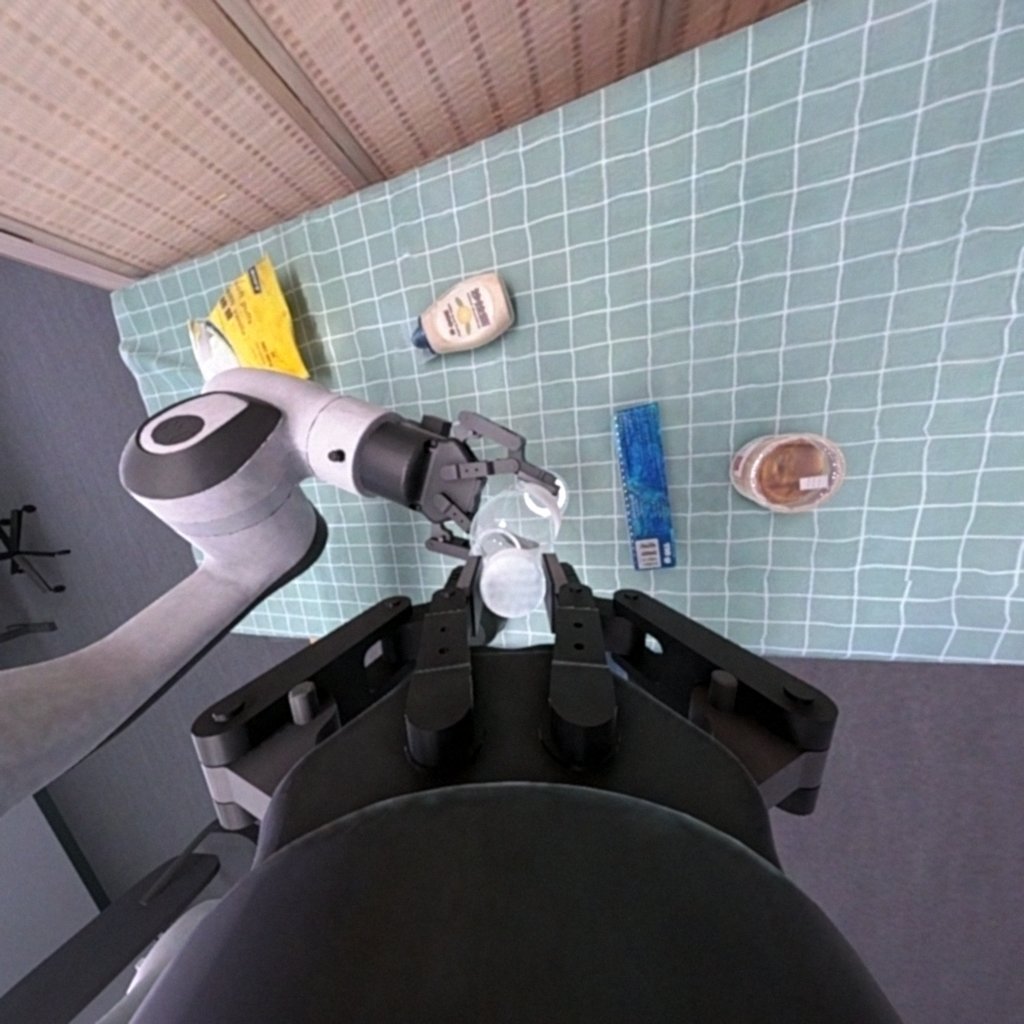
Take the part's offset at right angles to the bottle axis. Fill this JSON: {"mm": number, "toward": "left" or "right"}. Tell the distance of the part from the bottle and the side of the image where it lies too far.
{"mm": 18.2, "toward": "right"}

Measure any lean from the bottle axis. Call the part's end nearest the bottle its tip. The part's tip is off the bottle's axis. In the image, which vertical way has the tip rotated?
Down

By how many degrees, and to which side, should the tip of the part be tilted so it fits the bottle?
14.9° to the right
